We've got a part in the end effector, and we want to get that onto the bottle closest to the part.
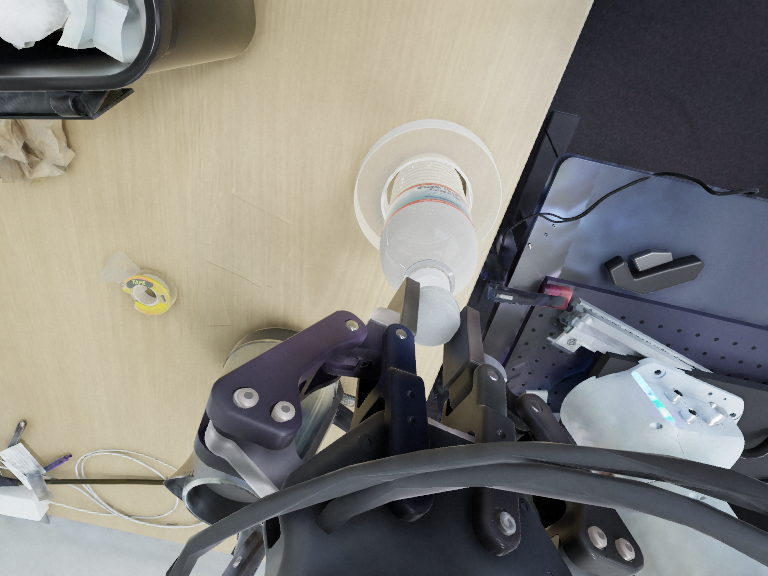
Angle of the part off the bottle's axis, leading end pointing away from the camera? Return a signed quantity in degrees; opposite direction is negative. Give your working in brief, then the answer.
If it were straight, the part would be seen about 34° from end-on
It's seen about 31° from end-on
Its back end leans 34 - 31 = 3° towards the camera, so its leading end points away from the camera
Final answer: 3
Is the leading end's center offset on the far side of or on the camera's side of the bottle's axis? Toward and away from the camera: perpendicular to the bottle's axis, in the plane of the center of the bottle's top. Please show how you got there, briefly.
Leading end at (430, 311), bottle at (429, 293)
Gap along the axis ≈ 19.5 mm
Pushed straight on, it lands at (429, 290)
Its miss has a component of 3.4 px towards the camera
Scale that way ≈ 1.61 px/mm
Offset = 3.4 / 1.61 = 2.1 mm
Final answer: Camera's side
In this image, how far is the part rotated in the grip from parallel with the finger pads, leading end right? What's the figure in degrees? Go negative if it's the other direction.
0
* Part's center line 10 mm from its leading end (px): (430, 322)
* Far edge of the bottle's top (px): (429, 311)
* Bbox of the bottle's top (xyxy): [408, 275, 450, 311]
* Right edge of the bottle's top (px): (450, 293)
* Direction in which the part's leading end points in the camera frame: [0.07, -0.46, 0.88]
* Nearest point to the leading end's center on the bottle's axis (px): (429, 314)
